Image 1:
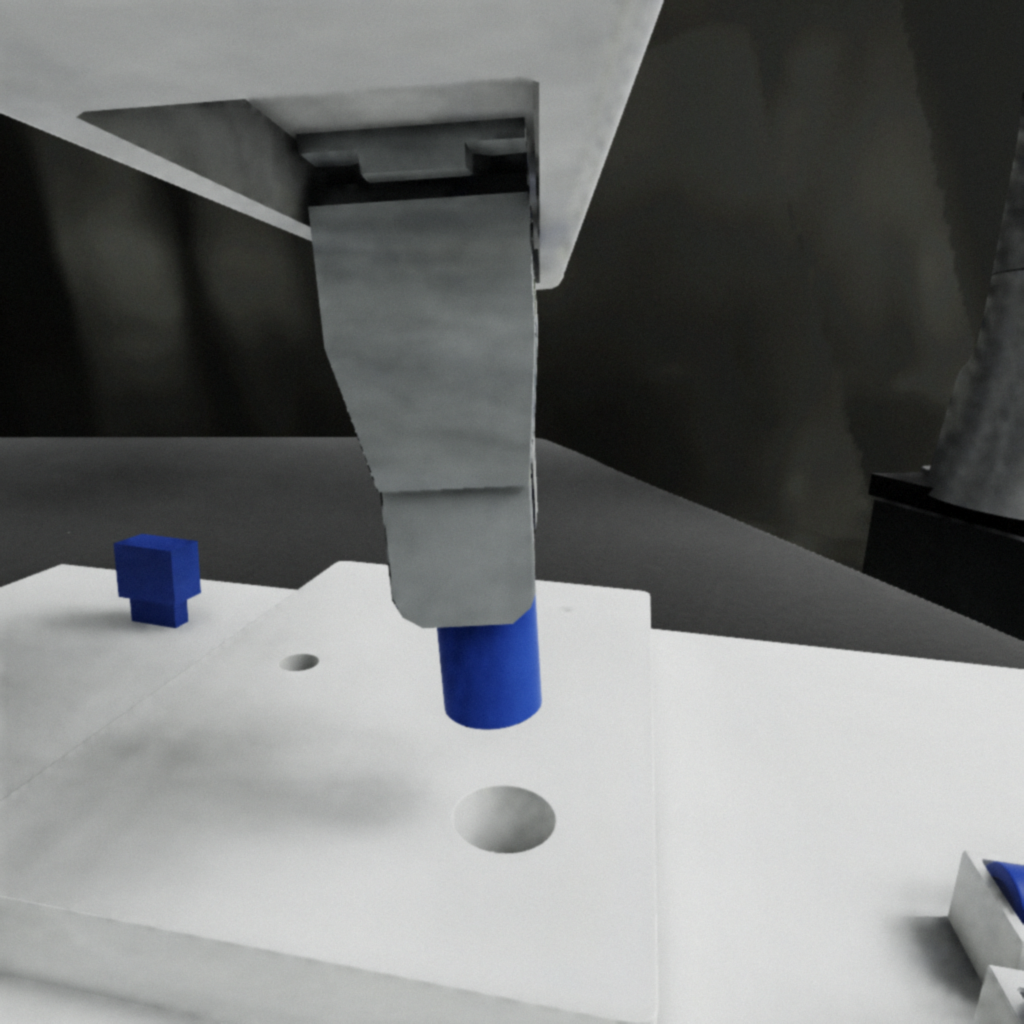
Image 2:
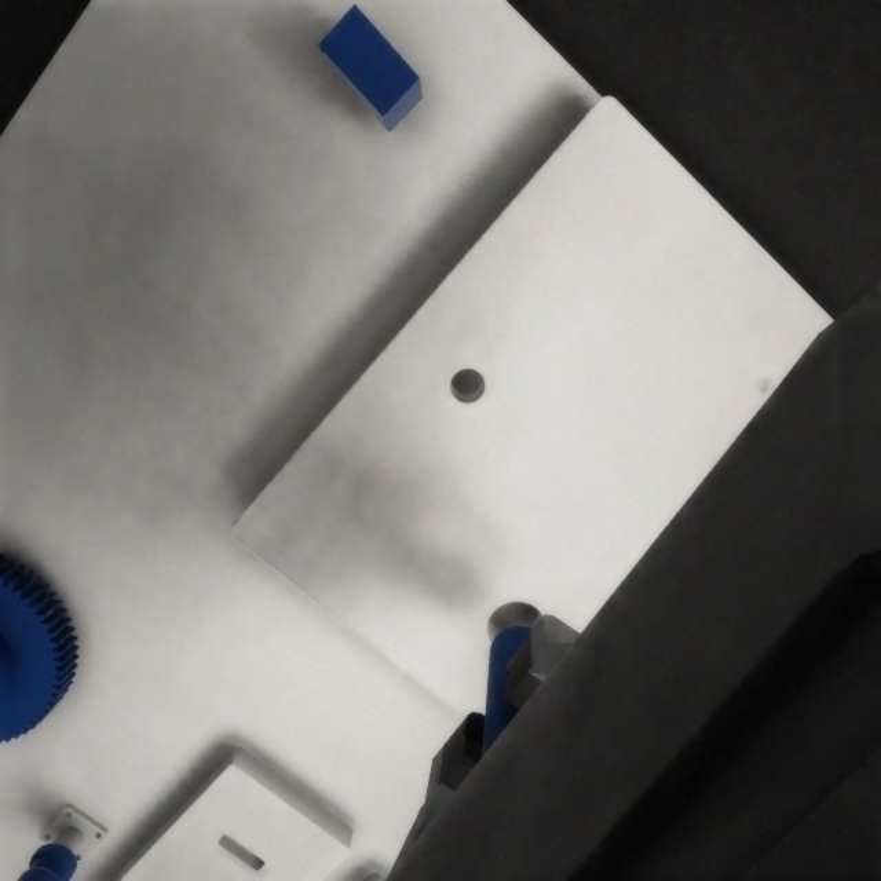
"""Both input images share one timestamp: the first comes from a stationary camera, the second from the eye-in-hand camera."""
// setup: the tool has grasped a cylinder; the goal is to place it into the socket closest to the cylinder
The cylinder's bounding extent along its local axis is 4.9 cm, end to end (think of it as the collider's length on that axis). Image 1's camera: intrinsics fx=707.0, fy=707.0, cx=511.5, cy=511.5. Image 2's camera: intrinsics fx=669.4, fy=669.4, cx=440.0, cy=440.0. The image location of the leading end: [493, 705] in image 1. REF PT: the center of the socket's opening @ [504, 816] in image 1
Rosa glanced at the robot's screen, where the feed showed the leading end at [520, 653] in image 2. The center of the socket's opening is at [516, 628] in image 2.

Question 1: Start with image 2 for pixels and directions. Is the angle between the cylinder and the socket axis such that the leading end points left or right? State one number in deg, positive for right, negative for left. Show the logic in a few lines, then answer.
Leading end at [520, 653]
10 mm back along its center line: [520, 673]
If it were straight, that would be at [524, 675]
The difference has a component of 3.2 px left
At about 4.06 px/mm, that's 3.2 / 4.06 = 0.8 mm
Its rear end leans asin(0.8 / 10) = 5° that way, so its leading end points right
Final answer: 5
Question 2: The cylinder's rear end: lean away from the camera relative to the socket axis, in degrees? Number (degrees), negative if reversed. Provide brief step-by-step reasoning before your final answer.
Leading end at [520, 653]
10 mm back along its center line: [520, 673]
If it were straight, that would be at [524, 675]
The difference has a component of 2.6 px towards the camera
At about 3.61 px/mm, that's 2.6 / 3.61 = 0.7 mm
Its rear end leans asin(0.7 / 10) = 4° that way, so its leading end points away from the camera
Final answer: -4
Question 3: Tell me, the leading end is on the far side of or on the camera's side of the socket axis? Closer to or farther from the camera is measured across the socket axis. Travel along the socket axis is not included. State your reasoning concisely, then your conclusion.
Image 2: leading end at [520, 653], socket at [516, 628]
Image 1: leading end at [493, 705], socket at [504, 816]
Let g be the gap along the axis, d the offset away from image 2's camera, and s the offset to the right in image 2
s ≈ -0.2 mm
In image 2 it looks 6.3 mm out along the axis: 0.5 g + 0.87 d = 6.3
In image 1 it looks 16.5 mm out along the axis: 0.8 g - 0.44 d + 0.41 s = 16.5
Solving: g = 18.8 mm, d = -3.5 mm
Final answer: camera's side
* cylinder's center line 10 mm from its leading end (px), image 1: [489, 648]
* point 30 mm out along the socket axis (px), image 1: [511, 648]
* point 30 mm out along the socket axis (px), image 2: [527, 690]
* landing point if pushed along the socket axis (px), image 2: [513, 618]
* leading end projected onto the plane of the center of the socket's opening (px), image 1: [489, 806]
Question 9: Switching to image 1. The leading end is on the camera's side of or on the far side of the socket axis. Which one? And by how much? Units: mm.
far side, 2.5 mm
